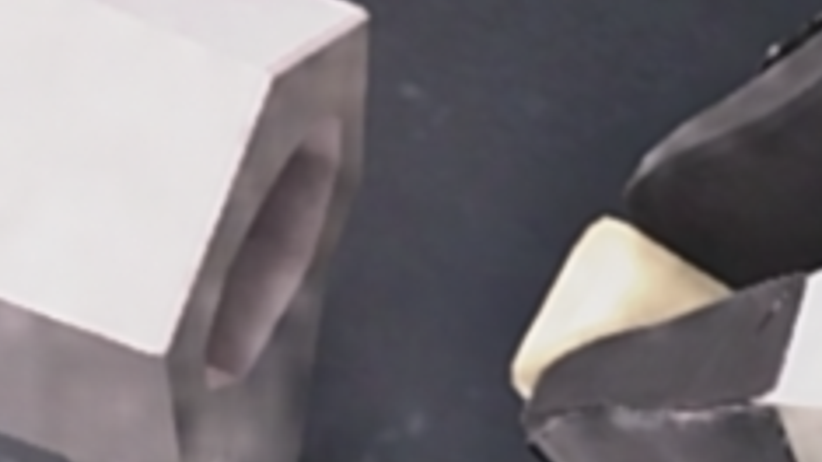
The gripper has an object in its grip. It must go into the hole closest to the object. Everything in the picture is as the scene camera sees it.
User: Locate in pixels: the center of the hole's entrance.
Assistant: (277, 253)
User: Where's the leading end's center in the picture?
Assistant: (552, 295)
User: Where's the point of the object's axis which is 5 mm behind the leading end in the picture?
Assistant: (612, 331)
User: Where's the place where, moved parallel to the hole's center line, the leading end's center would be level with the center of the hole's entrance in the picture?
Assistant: (337, 212)
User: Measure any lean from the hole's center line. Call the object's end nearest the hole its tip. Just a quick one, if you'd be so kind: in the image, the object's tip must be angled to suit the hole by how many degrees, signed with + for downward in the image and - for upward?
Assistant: +10°
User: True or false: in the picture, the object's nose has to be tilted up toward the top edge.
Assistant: False
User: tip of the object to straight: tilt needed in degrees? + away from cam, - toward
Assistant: +9°
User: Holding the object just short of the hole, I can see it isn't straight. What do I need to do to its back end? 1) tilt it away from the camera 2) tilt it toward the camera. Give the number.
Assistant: 2
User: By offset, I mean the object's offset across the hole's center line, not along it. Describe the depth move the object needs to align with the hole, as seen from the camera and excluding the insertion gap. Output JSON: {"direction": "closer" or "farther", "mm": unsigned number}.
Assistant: {"direction": "closer", "mm": 11.4}
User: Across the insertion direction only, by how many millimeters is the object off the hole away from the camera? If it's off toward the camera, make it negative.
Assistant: +11.4 mm
